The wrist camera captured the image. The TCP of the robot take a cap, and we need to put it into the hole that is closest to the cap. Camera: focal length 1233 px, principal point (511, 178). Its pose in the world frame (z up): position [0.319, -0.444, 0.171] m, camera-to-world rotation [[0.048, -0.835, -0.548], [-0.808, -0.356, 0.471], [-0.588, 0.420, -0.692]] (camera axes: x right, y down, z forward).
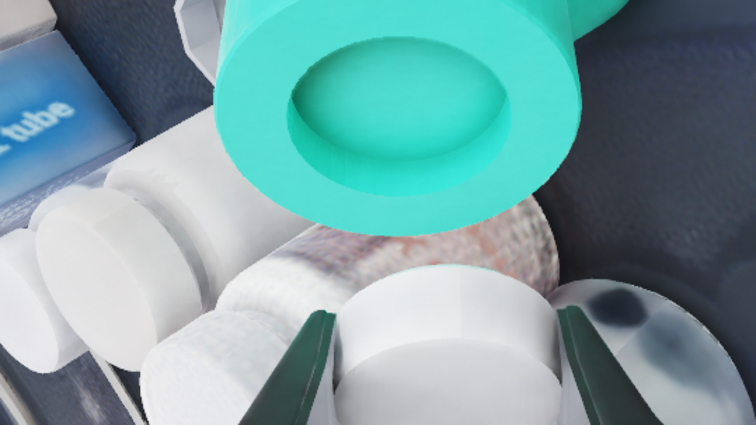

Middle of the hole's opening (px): (400, 121)
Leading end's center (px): (446, 326)
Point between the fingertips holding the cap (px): (457, 353)
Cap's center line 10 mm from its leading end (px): (447, 398)
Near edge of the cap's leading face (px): (445, 256)
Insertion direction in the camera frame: [-0.07, -0.74, 0.67]
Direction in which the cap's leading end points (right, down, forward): [-0.05, -0.74, 0.67]
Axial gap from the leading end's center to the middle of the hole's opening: 29.9 mm
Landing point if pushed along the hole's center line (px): (438, 146)
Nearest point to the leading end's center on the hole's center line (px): (402, 303)
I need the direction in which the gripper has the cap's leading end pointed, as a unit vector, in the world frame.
[0.25, 0.62, -0.74]
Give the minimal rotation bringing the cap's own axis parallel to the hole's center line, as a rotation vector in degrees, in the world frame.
[1, 0, 0]
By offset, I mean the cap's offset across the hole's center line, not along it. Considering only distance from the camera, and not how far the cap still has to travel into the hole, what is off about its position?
It is too far from the camera
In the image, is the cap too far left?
No
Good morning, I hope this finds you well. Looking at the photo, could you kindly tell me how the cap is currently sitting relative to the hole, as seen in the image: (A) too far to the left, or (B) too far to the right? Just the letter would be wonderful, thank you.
B
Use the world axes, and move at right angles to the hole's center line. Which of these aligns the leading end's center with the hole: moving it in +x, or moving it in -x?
+x
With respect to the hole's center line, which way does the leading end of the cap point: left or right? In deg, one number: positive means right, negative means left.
1
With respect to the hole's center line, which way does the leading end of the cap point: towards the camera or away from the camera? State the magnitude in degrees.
0°
